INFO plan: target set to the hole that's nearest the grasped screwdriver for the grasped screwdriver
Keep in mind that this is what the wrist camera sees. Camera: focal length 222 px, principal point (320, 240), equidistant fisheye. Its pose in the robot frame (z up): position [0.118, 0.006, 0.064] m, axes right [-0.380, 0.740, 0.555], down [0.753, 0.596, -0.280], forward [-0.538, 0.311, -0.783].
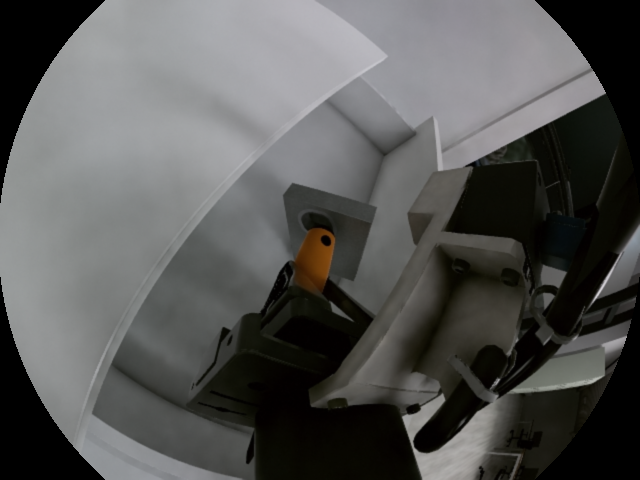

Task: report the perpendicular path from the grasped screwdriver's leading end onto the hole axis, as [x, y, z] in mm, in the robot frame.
[0.0, -5.1, -6.3]
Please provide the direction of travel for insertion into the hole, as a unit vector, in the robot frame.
[-1.00, 0.00, 0.00]
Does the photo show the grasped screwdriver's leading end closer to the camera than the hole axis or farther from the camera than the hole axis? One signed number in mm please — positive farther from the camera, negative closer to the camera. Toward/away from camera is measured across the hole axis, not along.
-4.2
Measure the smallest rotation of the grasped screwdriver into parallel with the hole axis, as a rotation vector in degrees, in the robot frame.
[0, 5, -6]
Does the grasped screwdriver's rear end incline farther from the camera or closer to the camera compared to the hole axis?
Closer
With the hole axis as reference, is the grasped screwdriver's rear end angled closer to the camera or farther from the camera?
Closer
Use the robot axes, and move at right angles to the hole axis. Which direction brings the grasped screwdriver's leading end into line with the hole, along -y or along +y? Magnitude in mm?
-y, 5.1 mm
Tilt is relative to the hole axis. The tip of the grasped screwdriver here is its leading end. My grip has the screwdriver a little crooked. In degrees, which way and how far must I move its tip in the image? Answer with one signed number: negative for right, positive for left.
-7°
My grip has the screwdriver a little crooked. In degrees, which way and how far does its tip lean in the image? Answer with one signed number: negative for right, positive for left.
7°
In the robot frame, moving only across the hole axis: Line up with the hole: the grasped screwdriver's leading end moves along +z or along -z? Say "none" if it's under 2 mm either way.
-z
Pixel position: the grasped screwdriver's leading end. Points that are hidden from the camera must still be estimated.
(323, 231)
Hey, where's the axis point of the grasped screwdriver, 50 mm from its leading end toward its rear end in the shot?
(305, 286)
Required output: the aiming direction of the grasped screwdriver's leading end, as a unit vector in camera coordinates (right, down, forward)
[0.26, -0.79, 0.56]
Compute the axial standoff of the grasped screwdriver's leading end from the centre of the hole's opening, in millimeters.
5.6 mm
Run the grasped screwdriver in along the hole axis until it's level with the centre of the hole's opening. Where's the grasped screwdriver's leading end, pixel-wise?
(325, 226)
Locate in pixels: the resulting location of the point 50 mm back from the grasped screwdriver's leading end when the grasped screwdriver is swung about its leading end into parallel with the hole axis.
(296, 283)
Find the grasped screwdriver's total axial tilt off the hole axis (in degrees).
8°
